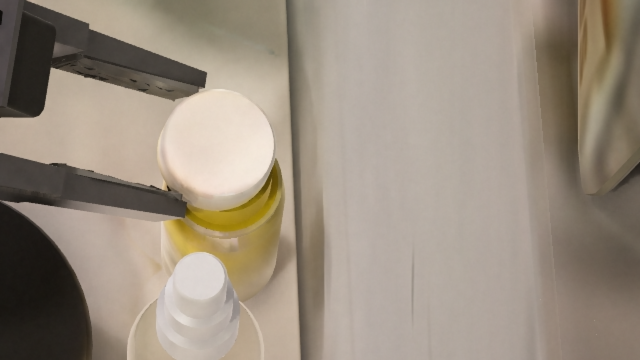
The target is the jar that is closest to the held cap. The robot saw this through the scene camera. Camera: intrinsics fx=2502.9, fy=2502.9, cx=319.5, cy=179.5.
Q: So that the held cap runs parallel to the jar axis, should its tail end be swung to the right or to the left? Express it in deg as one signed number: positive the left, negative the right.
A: 6
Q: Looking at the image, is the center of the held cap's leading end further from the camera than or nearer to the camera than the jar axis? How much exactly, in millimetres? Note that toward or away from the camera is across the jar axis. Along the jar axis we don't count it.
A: Further, 1.2 mm
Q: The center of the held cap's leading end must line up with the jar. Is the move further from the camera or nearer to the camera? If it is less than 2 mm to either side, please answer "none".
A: none
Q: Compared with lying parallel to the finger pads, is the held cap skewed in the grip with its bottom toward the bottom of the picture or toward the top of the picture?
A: Down
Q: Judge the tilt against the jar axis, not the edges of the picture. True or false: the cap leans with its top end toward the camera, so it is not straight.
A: True
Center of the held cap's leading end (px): [214, 155]
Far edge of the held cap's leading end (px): [219, 100]
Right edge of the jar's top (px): [273, 171]
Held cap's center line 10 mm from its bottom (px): [218, 146]
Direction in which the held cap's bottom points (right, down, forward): [-0.16, 0.23, 0.96]
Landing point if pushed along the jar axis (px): [213, 162]
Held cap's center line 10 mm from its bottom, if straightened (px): [215, 142]
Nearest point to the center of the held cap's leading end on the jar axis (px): [226, 160]
